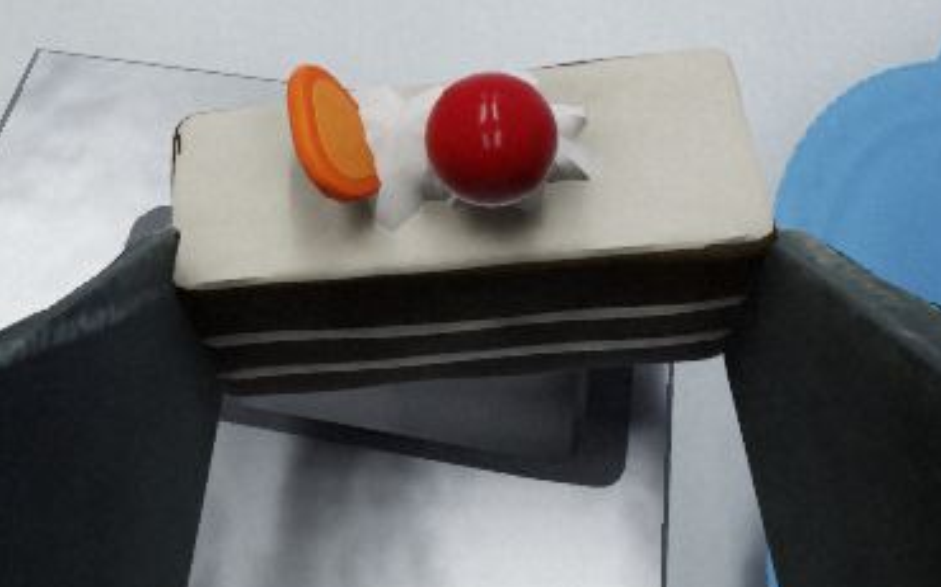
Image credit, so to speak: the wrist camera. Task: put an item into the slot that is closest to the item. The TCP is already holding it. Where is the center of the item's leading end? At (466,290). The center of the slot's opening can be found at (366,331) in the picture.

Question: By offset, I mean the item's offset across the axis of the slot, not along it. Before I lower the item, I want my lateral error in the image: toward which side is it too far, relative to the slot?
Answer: The right.
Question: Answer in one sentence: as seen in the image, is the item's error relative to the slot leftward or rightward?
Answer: Its error is rightward.
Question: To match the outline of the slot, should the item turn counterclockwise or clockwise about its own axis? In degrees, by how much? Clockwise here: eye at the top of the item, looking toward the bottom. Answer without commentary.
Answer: 14 degrees clockwise
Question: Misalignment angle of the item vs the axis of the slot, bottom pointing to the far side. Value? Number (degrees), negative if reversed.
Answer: 4
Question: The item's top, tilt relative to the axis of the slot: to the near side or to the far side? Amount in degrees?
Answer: 4 degrees to the near side
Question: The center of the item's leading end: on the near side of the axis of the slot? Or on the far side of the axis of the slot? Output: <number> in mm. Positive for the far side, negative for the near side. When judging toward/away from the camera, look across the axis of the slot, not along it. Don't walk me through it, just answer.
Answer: -6.3
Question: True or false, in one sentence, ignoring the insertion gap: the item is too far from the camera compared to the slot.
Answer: False, it is not too far from the camera.
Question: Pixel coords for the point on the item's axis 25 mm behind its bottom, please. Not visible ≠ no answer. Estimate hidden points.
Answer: (466,206)
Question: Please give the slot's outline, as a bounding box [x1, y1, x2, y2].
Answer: [114, 213, 597, 464]
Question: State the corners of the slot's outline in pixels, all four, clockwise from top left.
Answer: (178,213), (597,271), (581,464), (114,394)
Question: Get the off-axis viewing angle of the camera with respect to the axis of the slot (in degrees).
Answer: 25
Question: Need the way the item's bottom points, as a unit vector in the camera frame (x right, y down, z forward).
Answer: [-0.01, 0.59, 0.81]
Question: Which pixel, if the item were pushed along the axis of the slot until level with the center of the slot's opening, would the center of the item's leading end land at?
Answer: (462,365)
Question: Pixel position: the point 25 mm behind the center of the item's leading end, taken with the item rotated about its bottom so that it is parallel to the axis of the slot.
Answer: (470,192)
